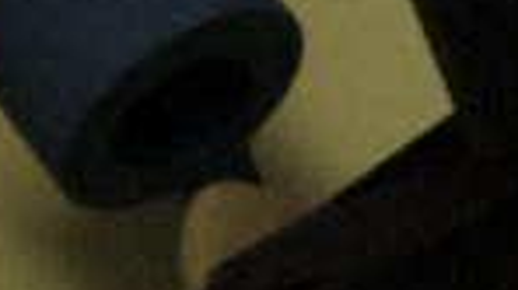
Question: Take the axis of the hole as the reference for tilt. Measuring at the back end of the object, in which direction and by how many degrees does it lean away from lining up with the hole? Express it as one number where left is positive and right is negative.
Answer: +4.5°

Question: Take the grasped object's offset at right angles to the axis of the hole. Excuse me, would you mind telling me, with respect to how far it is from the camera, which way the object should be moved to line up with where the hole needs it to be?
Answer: Nearer the camera

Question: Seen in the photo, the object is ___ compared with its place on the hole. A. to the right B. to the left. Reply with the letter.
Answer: B

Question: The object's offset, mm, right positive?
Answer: -4.1 mm

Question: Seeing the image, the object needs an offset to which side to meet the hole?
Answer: The right
